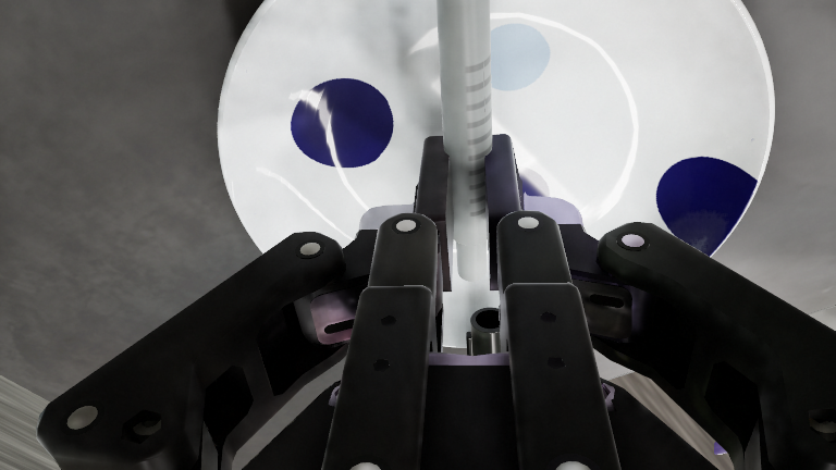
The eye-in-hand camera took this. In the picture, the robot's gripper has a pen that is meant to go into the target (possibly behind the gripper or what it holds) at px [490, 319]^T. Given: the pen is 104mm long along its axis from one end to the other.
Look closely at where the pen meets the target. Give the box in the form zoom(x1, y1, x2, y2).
zoom(380, 210, 560, 390)
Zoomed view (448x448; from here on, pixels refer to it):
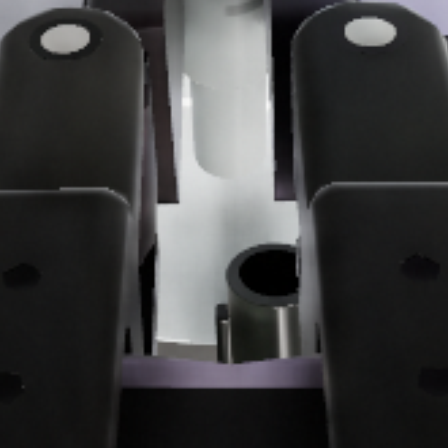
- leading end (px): (229, 150)
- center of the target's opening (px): (275, 272)
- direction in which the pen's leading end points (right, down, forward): [0.08, 0.65, 0.75]
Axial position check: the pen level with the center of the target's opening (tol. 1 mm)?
no
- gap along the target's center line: 17.4 mm
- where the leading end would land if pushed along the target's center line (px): (234, 262)
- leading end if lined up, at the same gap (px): (272, 159)
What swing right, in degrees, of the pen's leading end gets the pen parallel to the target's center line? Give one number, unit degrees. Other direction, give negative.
0
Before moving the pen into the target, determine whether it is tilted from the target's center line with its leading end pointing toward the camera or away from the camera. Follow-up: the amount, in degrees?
away, 16 degrees
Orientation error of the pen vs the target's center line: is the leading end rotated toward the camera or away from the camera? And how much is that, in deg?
away, 16 degrees
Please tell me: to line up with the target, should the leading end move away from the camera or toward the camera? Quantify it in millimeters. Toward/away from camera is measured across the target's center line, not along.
toward, 2.1 mm
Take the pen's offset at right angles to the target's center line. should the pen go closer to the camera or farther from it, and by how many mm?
closer to the camera, 2.1 mm
